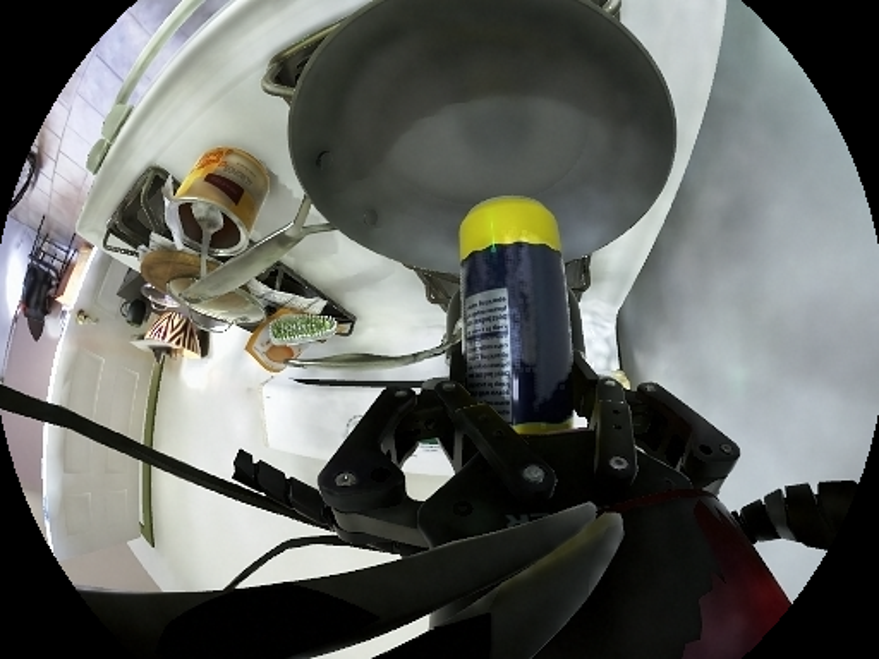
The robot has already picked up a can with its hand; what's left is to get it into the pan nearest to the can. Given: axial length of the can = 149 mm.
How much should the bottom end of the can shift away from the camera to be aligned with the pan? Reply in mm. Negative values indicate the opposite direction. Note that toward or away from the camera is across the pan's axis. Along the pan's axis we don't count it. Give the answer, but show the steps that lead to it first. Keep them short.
Leading end at (507, 217), pan at (487, 179)
Gap along the axis ≈ 3.7 mm
Pushed straight in, it lands at (506, 213)
Its miss has a component of 34.9 px away from the camera
Scale that way ≈ 1.23 px/mm
Offset = 34.9 / 1.23 = 28.4 mm
Answer: -28.4

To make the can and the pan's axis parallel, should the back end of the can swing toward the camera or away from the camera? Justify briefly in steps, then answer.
Leading end at (507, 217)
50 mm back along its center line: (514, 299)
If it were straight, that would be at (513, 293)
The difference has a component of 7.2 px away from the camera
At about 0.84 px/mm, that's 7.2 / 0.84 = 8.6 mm
Its back end leans asin(8.6 / 50) = 10° that way, so its leading end points toward the camera
Answer: toward

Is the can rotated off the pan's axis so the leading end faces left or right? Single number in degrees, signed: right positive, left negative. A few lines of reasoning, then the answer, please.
Leading end at (507, 217)
50 mm back along its center line: (514, 299)
If it were straight, that would be at (513, 293)
The difference has a component of 0.9 px right
At about 1.92 px/mm, that's 0.9 / 1.92 = 0.5 mm
Its back end leans asin(0.5 / 50) = 1° that way, so its leading end points left
Answer: -1
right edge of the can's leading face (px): (548, 215)
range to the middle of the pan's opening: 16.7 cm
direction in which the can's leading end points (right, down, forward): [-0.01, -0.98, 0.18]
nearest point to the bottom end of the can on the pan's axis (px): (487, 184)
